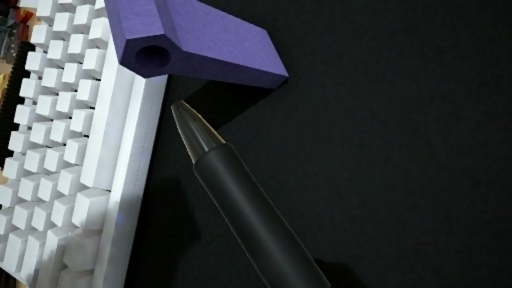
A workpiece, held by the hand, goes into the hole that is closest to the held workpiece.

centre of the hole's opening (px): (153, 58)
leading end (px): (177, 105)
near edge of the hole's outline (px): (149, 45)
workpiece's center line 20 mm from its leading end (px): (218, 165)
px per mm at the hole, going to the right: 3.5
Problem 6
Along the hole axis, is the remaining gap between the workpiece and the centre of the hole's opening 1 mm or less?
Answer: no
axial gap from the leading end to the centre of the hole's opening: 19.9 mm
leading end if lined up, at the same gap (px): (170, 114)
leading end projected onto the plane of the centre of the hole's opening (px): (160, 48)
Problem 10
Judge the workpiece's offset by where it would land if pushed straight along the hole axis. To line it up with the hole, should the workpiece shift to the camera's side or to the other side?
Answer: the other side
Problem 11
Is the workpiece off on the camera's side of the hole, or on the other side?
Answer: the camera's side
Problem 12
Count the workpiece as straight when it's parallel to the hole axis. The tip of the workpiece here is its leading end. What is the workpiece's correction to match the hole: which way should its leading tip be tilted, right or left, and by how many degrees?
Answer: Right, 15 degrees
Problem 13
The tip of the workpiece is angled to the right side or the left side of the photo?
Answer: It is angled to the left side.
